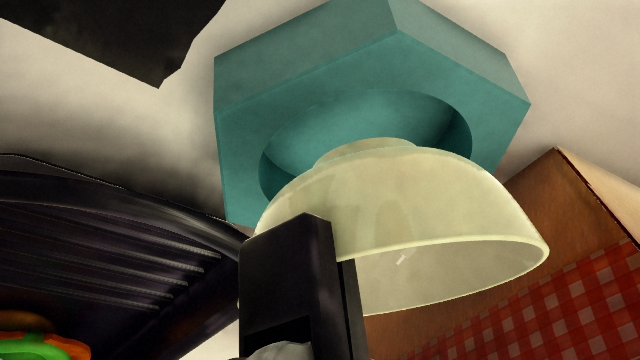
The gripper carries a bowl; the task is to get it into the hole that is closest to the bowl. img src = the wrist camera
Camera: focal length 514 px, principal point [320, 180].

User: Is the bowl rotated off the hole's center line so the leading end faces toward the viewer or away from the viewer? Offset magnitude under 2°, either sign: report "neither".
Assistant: toward

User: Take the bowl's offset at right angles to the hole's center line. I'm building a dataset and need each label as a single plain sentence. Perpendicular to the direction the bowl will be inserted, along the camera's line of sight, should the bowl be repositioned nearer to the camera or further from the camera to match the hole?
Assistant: It should be repositioned further from the camera.

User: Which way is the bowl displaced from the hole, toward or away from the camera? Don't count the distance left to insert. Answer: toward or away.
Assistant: toward

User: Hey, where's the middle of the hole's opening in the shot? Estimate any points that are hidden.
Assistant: [365, 169]

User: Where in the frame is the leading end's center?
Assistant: [365, 164]

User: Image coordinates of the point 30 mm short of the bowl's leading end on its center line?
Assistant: [385, 261]

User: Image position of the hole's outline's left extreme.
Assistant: [262, 191]

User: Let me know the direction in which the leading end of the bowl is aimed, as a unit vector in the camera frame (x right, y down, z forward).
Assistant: [-0.15, -0.90, 0.40]

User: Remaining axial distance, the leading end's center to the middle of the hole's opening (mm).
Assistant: 15.7 mm

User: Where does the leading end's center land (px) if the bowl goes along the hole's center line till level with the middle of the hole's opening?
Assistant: [357, 126]
